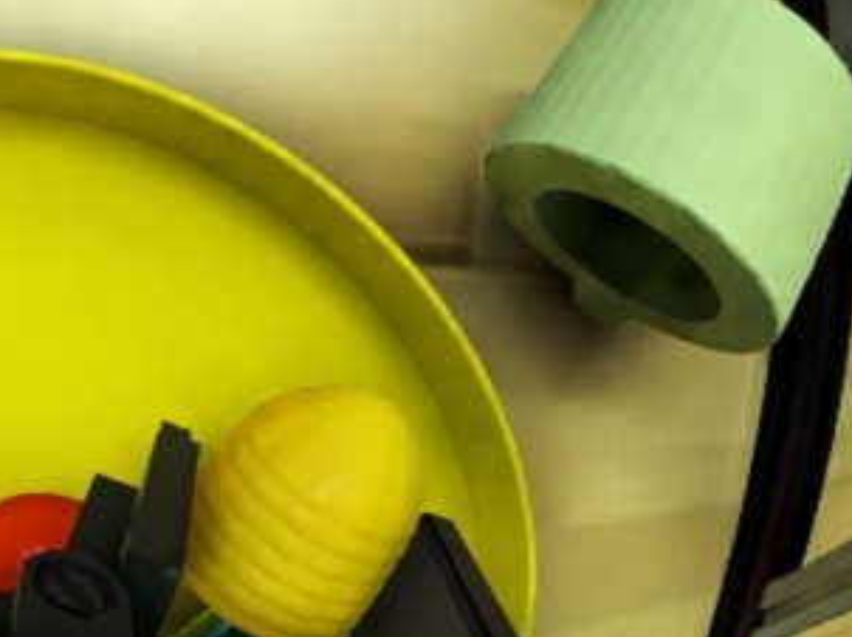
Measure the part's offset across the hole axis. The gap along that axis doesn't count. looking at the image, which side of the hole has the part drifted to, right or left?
left
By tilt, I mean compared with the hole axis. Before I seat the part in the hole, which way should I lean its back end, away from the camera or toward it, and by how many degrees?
Toward the camera, by 9.4 degrees.
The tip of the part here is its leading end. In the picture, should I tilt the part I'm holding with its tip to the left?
Yes
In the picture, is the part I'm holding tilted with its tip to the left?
No
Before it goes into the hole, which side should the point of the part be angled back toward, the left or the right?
It should be angled back toward the left.
